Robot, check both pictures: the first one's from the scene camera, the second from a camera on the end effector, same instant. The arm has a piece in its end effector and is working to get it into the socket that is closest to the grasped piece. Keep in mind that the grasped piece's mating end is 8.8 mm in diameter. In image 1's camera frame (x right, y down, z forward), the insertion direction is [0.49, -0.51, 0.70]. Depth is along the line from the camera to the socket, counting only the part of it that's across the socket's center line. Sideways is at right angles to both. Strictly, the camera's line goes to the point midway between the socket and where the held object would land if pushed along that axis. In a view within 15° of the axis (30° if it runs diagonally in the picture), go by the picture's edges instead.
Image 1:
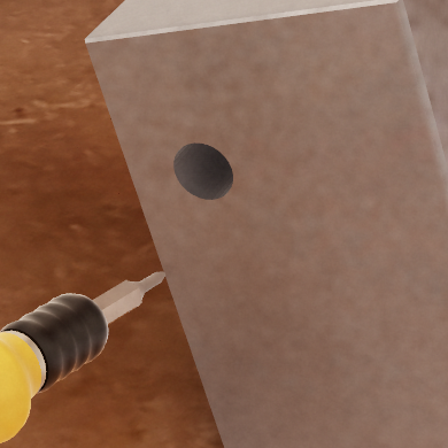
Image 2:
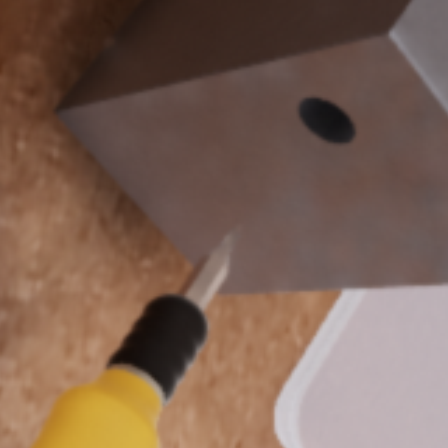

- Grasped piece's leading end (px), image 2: [240, 225]
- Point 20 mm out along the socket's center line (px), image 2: [263, 214]
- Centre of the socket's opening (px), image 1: [203, 171]
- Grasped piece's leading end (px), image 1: [164, 273]
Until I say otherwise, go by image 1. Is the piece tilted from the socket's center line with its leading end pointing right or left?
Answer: Right
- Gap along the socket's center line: 21 mm
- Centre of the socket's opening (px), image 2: [326, 120]
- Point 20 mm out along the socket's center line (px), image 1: [147, 237]
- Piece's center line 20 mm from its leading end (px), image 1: [84, 322]
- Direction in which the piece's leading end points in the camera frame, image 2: [0.44, -0.63, 0.64]
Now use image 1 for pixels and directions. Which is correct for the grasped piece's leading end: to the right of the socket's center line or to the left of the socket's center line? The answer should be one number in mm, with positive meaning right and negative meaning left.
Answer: 5
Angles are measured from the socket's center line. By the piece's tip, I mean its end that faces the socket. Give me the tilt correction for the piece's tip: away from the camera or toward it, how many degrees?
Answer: Toward the camera, 3°
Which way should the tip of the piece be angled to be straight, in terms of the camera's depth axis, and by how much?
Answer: Toward the camera, 3°
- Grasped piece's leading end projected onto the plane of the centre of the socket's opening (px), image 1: [220, 204]
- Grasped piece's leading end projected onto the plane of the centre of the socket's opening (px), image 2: [305, 130]
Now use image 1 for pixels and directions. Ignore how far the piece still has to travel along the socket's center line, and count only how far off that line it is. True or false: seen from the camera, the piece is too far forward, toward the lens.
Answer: False
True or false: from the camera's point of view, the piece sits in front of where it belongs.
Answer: False
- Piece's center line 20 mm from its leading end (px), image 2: [182, 314]
